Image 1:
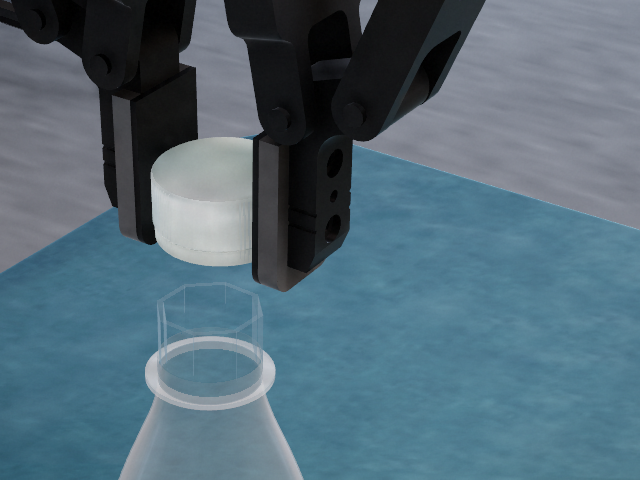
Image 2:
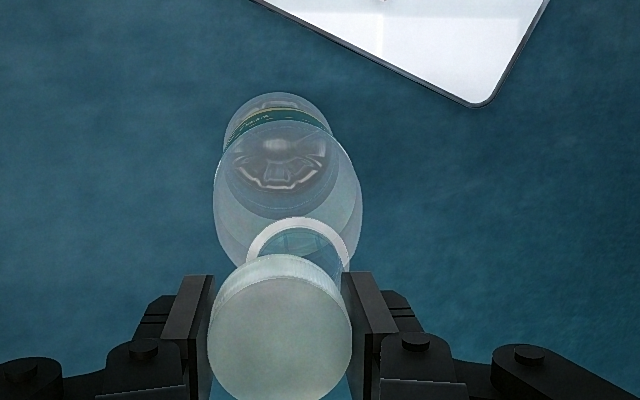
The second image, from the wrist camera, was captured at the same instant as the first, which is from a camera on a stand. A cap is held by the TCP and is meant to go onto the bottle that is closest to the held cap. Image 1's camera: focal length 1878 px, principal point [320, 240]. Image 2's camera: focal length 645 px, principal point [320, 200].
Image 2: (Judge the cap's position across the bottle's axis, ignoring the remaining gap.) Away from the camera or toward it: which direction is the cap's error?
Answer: Toward the camera.

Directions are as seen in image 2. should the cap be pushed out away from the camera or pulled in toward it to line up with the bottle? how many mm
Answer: pushed out away from the camera, 4.5 mm

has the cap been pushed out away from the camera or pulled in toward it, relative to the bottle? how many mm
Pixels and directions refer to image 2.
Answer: pulled in toward the camera, 4.5 mm

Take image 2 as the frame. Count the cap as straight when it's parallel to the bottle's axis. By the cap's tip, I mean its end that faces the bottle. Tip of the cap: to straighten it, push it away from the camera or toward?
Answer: Toward

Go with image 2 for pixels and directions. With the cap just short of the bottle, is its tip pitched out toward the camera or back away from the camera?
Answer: Back away from the camera

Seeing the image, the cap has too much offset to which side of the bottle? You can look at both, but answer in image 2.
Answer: The left

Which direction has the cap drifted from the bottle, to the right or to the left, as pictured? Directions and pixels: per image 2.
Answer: It has drifted to the left.
